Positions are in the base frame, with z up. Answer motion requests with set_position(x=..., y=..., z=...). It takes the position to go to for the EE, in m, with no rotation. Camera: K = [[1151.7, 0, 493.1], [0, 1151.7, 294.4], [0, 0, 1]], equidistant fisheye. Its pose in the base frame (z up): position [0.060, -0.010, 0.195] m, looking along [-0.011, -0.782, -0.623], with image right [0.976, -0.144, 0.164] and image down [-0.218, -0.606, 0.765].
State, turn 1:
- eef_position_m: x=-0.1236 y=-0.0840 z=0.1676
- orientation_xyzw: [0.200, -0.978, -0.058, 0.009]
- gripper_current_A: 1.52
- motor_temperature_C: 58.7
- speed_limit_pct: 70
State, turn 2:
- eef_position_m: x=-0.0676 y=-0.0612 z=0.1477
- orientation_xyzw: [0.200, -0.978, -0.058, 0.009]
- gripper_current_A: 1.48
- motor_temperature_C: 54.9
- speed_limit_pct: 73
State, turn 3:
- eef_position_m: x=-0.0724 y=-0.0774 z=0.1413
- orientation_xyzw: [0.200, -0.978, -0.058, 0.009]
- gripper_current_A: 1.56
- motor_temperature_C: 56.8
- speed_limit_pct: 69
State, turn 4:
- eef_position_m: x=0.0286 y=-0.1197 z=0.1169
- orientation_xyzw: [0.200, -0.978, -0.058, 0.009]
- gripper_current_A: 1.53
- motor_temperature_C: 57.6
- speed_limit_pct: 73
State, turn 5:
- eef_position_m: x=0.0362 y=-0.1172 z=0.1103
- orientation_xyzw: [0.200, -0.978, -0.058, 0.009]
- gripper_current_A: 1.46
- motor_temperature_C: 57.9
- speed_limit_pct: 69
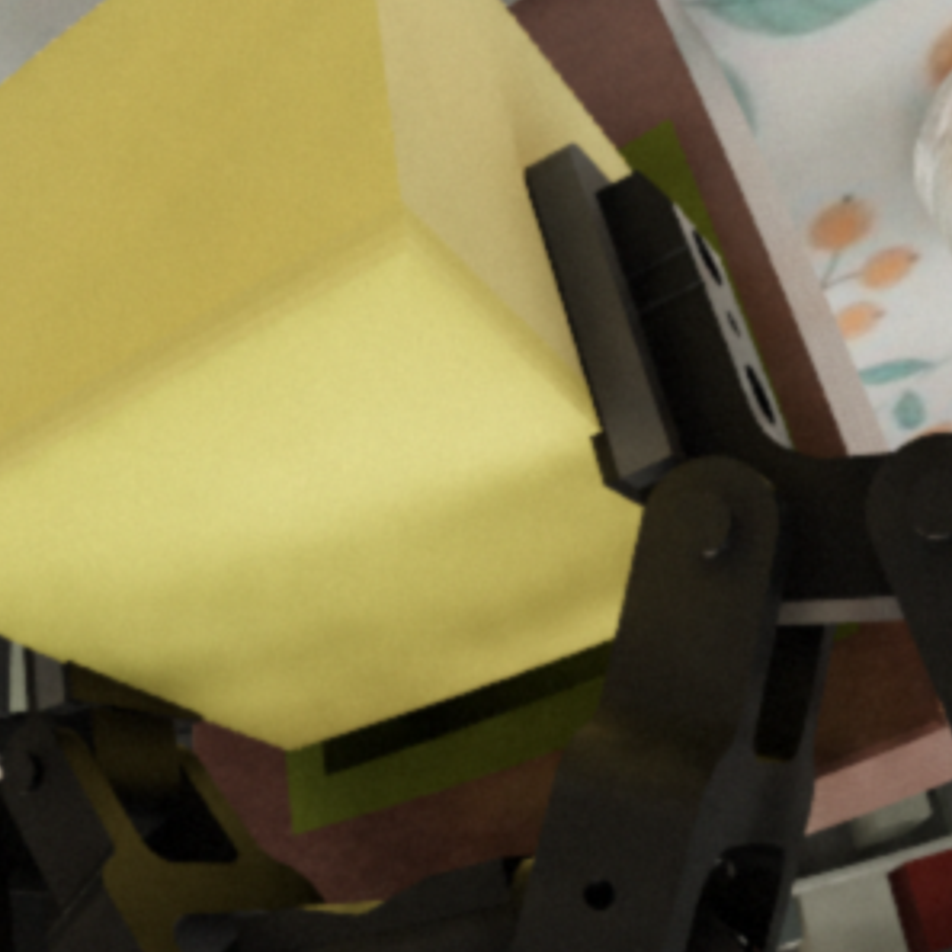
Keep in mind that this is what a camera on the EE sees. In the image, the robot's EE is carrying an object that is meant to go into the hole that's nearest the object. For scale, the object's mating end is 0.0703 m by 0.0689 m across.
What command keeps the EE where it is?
set_position(x=0.0362, y=-0.1172, z=0.1103)
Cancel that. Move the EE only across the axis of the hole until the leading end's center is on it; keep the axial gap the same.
set_position(x=0.0329, y=-0.1189, z=0.1072)
